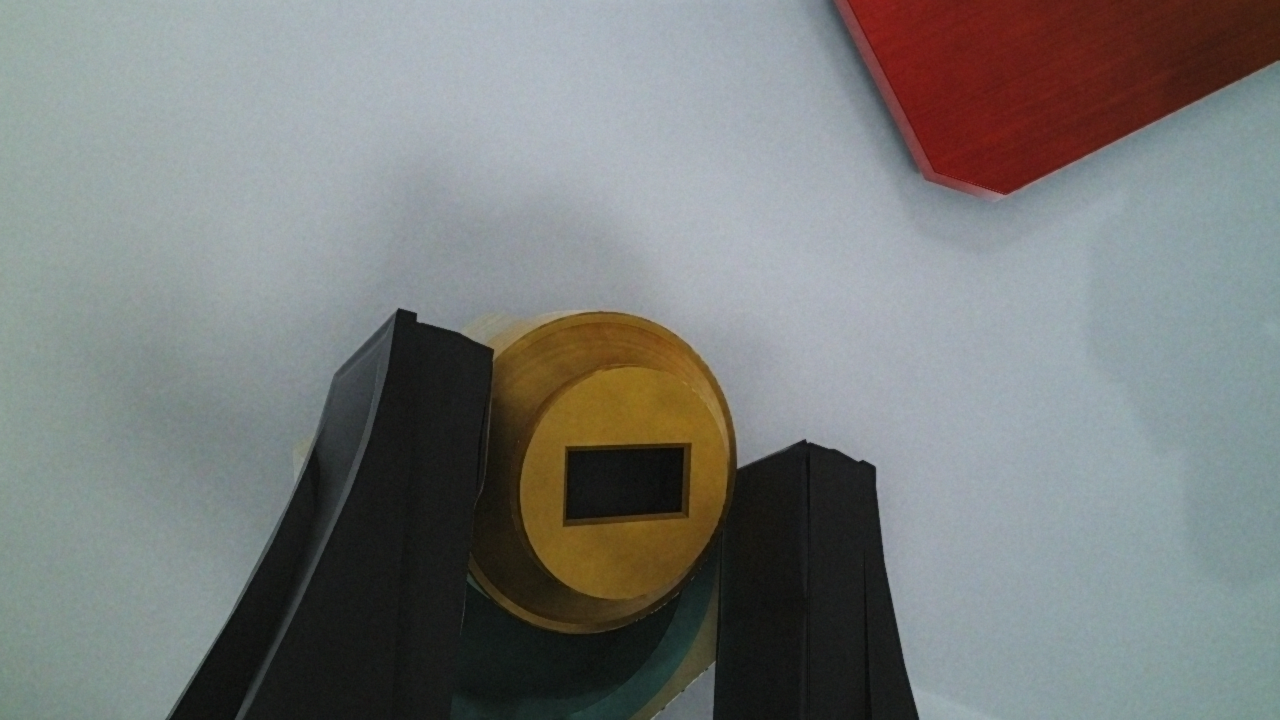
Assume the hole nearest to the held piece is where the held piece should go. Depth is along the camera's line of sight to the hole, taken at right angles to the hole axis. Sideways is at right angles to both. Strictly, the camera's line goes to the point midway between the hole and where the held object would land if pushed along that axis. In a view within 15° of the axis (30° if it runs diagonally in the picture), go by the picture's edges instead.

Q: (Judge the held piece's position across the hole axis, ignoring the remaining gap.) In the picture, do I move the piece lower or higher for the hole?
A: Move it lower in the picture.

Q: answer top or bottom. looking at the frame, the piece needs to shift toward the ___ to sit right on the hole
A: bottom

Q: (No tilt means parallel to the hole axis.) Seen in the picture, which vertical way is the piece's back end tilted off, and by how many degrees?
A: Up, 2°

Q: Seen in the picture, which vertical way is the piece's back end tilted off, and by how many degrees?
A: Up, 2°
